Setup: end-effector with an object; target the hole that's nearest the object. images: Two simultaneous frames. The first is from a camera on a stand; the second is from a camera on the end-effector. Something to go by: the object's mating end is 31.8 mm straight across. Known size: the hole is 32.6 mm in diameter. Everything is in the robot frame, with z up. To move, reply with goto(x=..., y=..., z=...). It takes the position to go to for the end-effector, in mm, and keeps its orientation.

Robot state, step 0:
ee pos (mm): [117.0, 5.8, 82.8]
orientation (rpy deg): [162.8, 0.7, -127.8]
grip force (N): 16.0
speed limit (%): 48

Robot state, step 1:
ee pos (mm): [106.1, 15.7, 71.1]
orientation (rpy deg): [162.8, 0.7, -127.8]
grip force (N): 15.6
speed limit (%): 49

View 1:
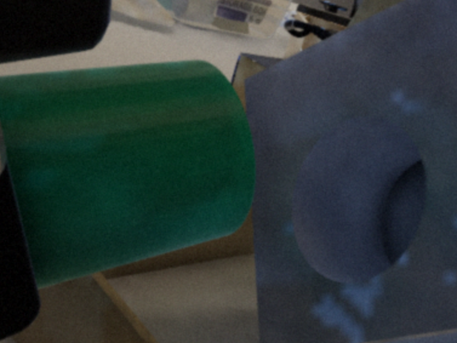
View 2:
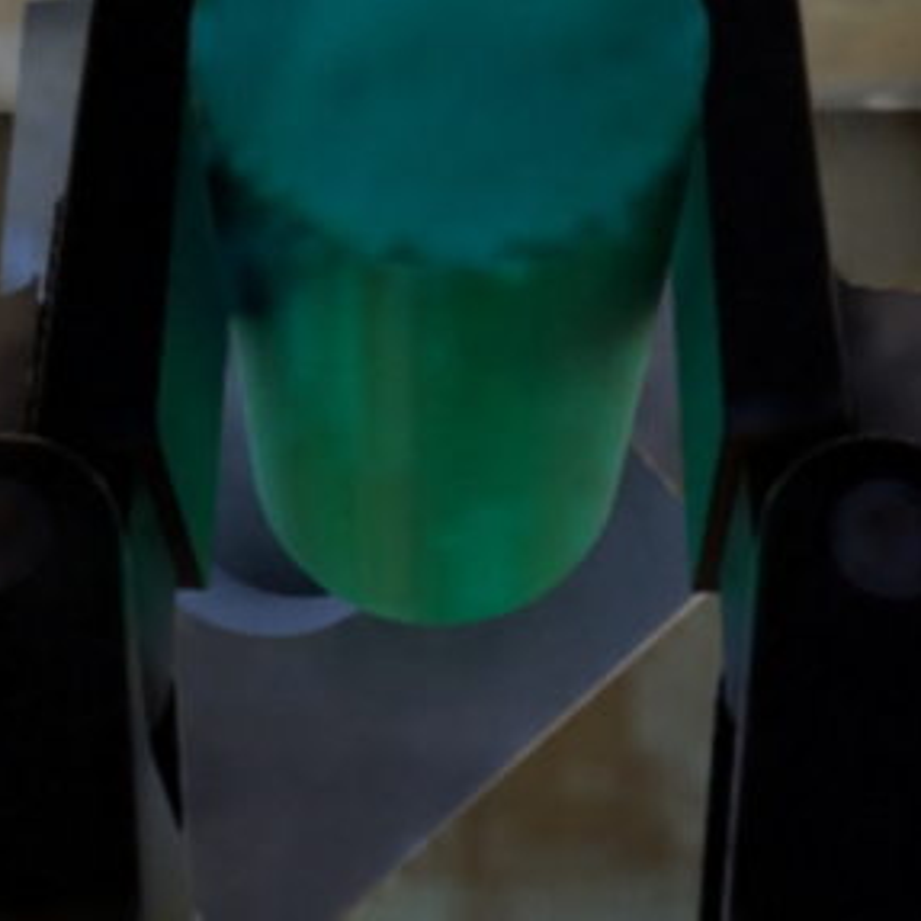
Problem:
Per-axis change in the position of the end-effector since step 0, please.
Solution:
[-10.9, 9.9, -11.7]
